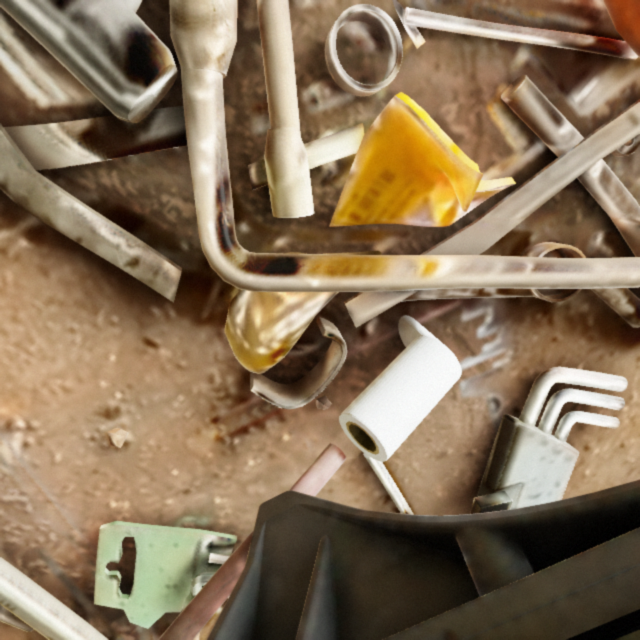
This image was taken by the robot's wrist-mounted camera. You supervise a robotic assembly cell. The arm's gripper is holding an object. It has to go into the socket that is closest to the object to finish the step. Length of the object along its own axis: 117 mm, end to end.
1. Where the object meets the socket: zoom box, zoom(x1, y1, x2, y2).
zoom(250, 380, 380, 510)
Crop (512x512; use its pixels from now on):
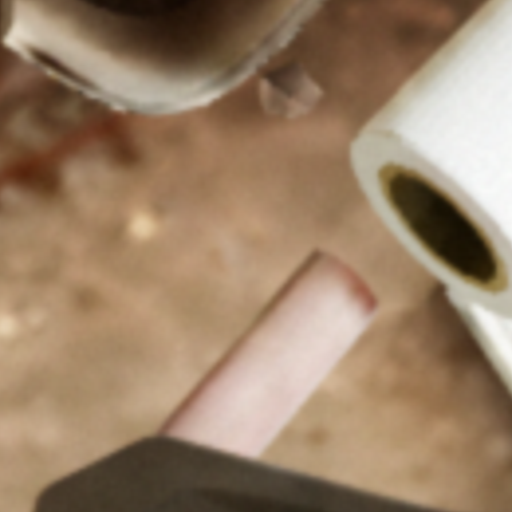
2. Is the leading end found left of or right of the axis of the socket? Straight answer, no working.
Left
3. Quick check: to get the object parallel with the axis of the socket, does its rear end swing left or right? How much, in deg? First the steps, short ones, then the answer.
Leading end at (344, 281)
10 mm back along its center line: (272, 365)
If it were straight, that would be at (267, 362)
The difference has a component of 6.2 px right
At about 11.79 px/mm, that's 6.2 / 11.79 = 0.5 mm
Its rear end leans asin(0.5 / 10) = 3° that way, so its leading end points left
Final answer: 3 degrees left
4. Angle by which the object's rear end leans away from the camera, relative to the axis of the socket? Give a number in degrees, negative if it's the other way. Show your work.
If it were straight, the object would be seen about 73° from end-on
It's seen about 71° from end-on
Its rear end leans 73 - 71 = 2° closer to the camera, so its leading end points farther from the camera
Final answer: -2
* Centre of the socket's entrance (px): (442, 228)
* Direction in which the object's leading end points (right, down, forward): [0.64, -0.60, 0.48]
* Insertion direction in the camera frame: [0.68, -0.59, 0.43]
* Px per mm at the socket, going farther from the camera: 3.7
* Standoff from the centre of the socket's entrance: 10.1 mm
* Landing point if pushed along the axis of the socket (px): (418, 203)
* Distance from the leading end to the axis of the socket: 3.1 mm
